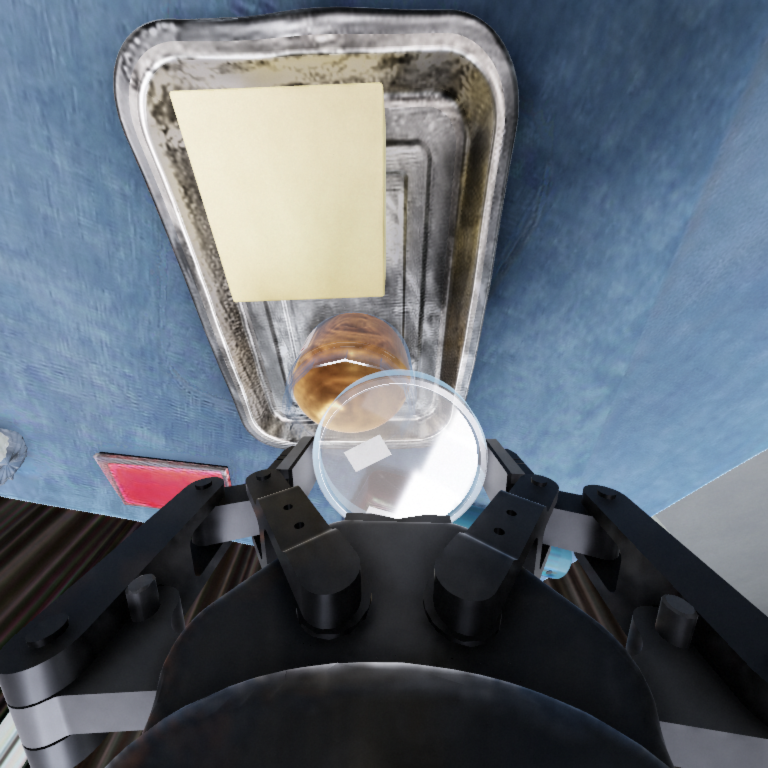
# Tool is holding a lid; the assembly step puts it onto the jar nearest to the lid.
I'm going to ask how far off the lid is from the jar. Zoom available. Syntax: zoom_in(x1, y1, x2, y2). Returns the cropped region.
zoom_in(140, 280, 520, 660)
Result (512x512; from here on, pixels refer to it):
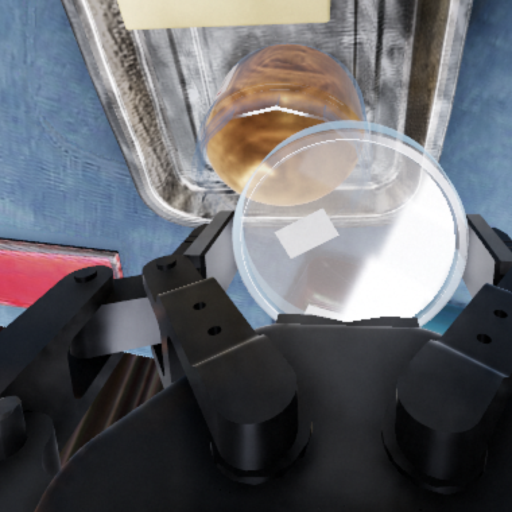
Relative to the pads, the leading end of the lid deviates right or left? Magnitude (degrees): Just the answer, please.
1° right
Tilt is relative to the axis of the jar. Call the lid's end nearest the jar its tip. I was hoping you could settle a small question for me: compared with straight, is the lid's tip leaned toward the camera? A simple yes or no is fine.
No
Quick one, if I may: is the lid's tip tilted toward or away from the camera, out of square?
Away
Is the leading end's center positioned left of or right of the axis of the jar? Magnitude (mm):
28 mm right
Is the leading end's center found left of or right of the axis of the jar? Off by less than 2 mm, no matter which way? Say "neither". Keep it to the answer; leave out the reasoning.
right
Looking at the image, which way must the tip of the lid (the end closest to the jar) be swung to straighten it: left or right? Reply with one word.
left
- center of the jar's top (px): (281, 182)
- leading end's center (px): (348, 227)
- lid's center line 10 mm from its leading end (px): (348, 239)
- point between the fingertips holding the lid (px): (347, 230)
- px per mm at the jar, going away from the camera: 1.7
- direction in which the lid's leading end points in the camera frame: [0.06, -0.21, 0.97]
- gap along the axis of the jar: 27 mm
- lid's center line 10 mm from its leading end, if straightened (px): (350, 247)
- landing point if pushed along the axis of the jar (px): (345, 182)
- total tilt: 21°
